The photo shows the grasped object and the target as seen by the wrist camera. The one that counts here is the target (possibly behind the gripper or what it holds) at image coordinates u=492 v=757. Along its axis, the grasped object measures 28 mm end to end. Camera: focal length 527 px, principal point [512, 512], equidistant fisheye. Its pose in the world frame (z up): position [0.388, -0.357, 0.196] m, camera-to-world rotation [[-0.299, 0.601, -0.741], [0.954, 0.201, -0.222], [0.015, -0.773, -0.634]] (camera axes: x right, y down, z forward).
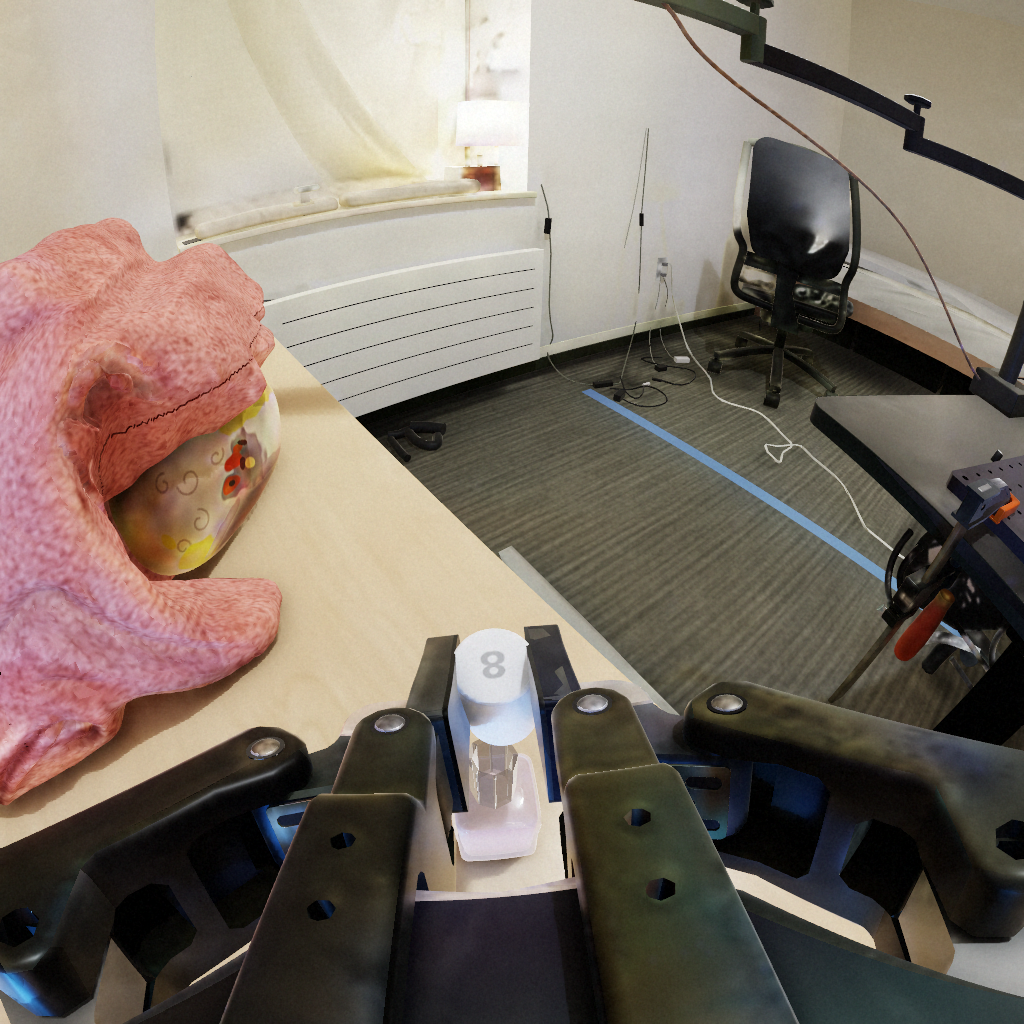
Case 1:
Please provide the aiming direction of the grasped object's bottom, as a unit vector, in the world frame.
[-0.17, 0.01, -0.99]

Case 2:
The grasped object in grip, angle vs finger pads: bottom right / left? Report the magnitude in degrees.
0°

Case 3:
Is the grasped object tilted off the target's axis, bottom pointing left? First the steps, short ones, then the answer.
Bottom at [501, 711]
20 mm back along its center line: [495, 679]
If it were straight, that would be at [502, 666]
The difference has a component of 6.4 px left
At about 4.76 px/mm, that's 6.4 / 4.76 = 1.3 mm
Its rear end leans asin(1.3 / 20) = 4° that way, so its bottom points right
Final answer: No

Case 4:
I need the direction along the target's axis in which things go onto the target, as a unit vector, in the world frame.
[0.00, 0.00, -1.00]

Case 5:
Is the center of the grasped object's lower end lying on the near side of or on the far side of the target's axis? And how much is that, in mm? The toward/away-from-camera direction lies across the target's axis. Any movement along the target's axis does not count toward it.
Far side, 5.0 mm

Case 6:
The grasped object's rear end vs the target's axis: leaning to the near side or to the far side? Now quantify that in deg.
Near side, 9°

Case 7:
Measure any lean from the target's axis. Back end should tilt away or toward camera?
away

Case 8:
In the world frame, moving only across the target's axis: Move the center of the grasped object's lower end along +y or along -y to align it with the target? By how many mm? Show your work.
Move right ≈ -2.6 mm, along [-0.33, 0.94, 0.00]
Move to the far side ≈ -5.0 mm, along [-0.94, -0.33, 0.00]
y: -2.6 × 0.94 + -5.0 × -0.33 = -0.8 mm
Final answer: -y, 0.8 mm

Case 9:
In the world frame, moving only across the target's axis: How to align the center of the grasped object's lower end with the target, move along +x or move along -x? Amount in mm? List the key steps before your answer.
Move right ≈ -2.6 mm, along [-0.33, 0.94, 0.00]
Move to the far side ≈ -5.0 mm, along [-0.94, -0.33, 0.00]
x: -2.6 × -0.33 + -5.0 × -0.94 = 5.6 mm
Final answer: +x, 5.6 mm

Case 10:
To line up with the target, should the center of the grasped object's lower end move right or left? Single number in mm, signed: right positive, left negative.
-2.6

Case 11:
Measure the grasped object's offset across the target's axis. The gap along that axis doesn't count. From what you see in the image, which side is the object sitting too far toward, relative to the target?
The right
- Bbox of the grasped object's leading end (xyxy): [465, 678, 538, 745]
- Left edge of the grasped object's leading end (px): [465, 712]
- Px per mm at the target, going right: 3.8
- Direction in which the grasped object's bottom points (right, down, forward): [0.05, 0.66, 0.75]
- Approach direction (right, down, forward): [-0.02, 0.77, 0.63]
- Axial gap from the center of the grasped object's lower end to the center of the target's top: 16.3 mm
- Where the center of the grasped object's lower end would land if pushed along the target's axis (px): [501, 740]
